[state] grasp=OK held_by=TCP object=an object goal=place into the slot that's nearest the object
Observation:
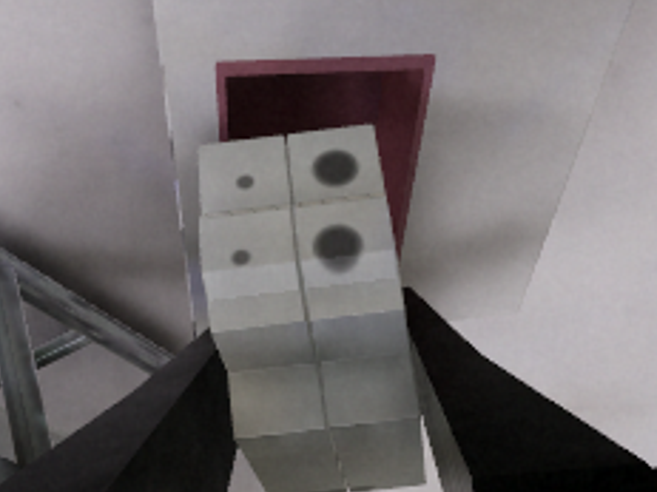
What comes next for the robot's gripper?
Tilt the object's rear end 3.6 degrees right and 3.6 degrees towards the camera, pivoting on its leading end. Roll it 10.1 degrees clockwise, as seen from its rear end. Shift the object 3.1 mm right. Then push it straight in.
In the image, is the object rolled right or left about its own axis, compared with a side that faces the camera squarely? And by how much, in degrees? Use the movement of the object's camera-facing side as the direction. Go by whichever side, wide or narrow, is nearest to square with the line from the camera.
Left, 3.9 degrees
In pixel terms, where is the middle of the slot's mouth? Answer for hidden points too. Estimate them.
(318,206)
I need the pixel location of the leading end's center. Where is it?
(309,231)
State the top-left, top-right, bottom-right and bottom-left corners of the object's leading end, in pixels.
(196,142), (371,113), (394,299), (263,319)
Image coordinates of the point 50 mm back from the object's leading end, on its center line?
(336,453)
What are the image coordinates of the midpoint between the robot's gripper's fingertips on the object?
(322,308)
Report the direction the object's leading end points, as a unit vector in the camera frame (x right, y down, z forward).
[-0.10, -0.85, 0.52]
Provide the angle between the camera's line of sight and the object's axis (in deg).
55.8 degrees
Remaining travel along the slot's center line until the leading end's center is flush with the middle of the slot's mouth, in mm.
6.4 mm
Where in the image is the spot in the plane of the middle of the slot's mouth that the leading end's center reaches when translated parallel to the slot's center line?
(304,209)
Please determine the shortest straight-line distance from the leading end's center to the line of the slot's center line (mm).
3.1 mm
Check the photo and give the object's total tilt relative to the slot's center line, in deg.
5.0 degrees
